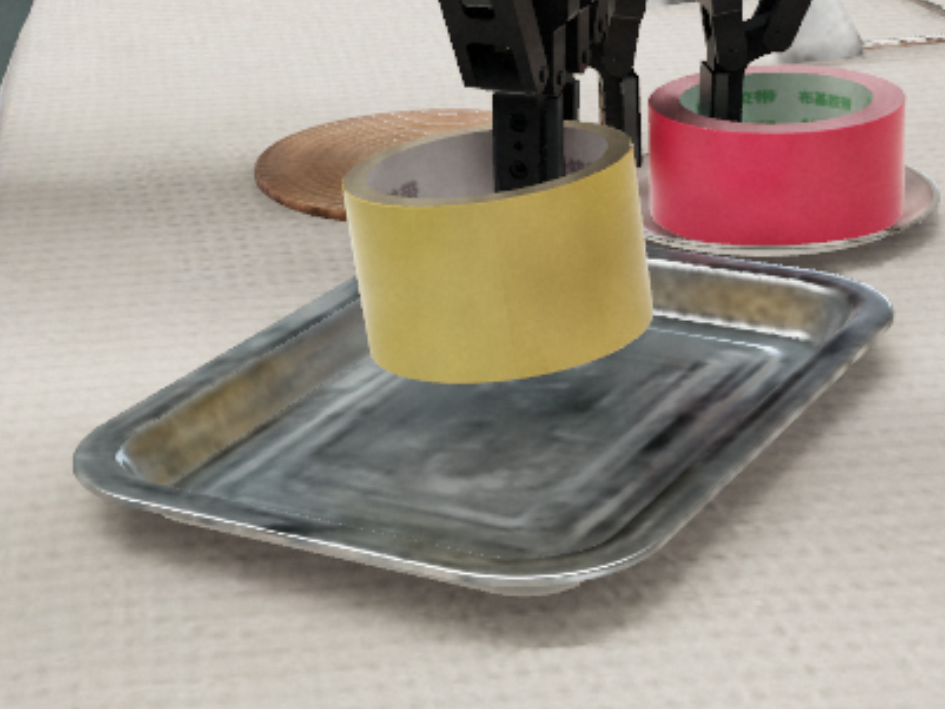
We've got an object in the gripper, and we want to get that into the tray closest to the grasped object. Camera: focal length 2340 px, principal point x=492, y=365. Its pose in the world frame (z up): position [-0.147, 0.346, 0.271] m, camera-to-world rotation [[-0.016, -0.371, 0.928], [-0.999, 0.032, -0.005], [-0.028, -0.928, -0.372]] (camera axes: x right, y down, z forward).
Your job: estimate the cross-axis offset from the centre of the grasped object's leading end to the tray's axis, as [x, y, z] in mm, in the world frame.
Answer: [-3.0, 1.1, 0.0]
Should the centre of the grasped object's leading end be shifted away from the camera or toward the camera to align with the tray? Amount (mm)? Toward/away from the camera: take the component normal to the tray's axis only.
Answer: Toward, 3.0 mm
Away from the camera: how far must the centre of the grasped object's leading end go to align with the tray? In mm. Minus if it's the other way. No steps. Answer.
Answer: -3.0
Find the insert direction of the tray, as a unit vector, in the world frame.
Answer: [0.00, 0.00, -1.00]
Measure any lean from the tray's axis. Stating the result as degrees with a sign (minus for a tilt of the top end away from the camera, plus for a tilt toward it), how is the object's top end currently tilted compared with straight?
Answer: -2°
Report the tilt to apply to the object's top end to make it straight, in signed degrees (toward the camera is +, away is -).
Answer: +2°
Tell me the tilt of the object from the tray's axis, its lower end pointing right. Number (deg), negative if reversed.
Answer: 6
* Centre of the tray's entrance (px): x=509, y=371
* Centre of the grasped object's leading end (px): x=511, y=330
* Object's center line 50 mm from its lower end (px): x=489, y=180
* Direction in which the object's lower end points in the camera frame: [0.14, 0.93, 0.34]
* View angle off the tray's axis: 68°
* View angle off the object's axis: 71°
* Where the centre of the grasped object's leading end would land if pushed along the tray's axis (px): x=512, y=368
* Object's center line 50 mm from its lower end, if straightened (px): x=507, y=180
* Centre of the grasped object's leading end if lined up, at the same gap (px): x=508, y=333
